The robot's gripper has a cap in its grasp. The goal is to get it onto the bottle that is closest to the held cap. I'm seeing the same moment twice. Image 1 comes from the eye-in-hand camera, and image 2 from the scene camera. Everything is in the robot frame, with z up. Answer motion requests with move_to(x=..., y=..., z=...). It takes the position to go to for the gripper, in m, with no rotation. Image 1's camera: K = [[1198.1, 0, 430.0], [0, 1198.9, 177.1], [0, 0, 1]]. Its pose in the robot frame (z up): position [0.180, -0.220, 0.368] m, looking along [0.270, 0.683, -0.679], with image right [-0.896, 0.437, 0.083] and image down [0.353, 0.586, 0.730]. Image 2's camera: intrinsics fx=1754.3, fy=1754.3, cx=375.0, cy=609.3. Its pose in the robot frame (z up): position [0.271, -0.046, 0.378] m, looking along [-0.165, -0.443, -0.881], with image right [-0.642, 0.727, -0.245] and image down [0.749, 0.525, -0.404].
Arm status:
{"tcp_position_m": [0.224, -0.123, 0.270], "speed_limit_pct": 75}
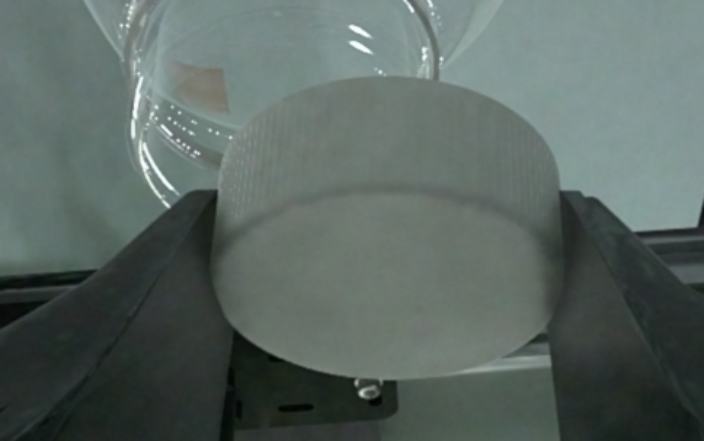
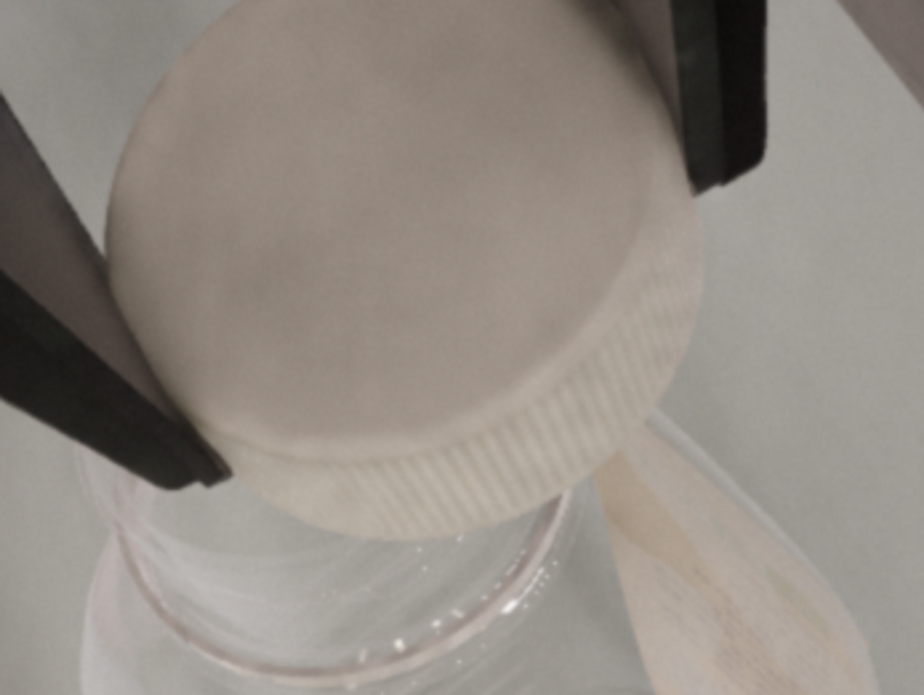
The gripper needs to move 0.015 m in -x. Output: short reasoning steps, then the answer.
Now at [0.224, -0.123, 0.270]
Move by [-0.015, 0.000, 0.000]
x: 0.224 - 0.015 = 0.209
y: -0.123 + 0.000 = -0.123
z: 0.270 + 0.000 = 0.270
Final answer: move_to(x=0.209, y=-0.123, z=0.270)
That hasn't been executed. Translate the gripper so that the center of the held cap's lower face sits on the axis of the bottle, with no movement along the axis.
move_to(x=0.235, y=-0.131, z=0.270)
